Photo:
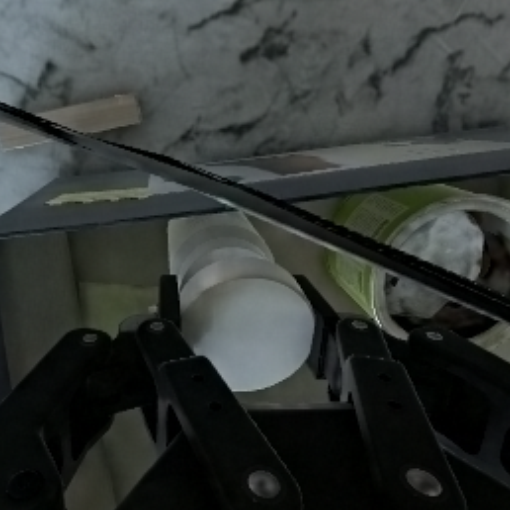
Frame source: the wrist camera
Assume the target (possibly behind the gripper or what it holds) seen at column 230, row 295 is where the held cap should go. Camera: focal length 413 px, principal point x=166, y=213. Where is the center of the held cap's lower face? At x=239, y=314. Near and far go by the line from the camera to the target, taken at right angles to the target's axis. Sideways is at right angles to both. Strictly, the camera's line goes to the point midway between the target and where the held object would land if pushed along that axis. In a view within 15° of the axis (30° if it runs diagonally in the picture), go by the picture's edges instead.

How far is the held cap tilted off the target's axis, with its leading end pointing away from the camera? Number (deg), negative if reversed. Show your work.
Leading end at x=239, y=314
10 mm back along its center line: x=244, y=332
If it were straight, that would be at x=244, y=329
The difference has a component of 2.8 px away from the camera
At about 2.66 px/mm, that's 2.8 / 2.66 = 1.1 mm
Its tail end leans asin(1.1 / 10) = 6° that way, so its leading end points toward the camera
Answer: -6
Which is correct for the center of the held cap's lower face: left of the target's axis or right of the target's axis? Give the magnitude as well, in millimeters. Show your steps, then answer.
Leading end at x=239, y=314, target at x=230, y=295
Gap along the axis ≈ 16.7 mm
Pushed straight on, it lands at x=231, y=293
Its miss has a component of 1.6 px right
Scale that way ≈ 2.54 px/mm
Offset = 1.6 / 2.54 = 0.6 mm
Answer: right, 0.6 mm
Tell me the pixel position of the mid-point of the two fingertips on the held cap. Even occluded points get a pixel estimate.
x=229, y=294
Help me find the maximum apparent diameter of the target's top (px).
103 px
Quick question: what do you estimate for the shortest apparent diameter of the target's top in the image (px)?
91 px
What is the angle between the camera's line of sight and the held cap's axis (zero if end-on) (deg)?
36 deg
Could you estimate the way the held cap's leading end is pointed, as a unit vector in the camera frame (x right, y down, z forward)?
[-0.02, -0.36, 0.93]
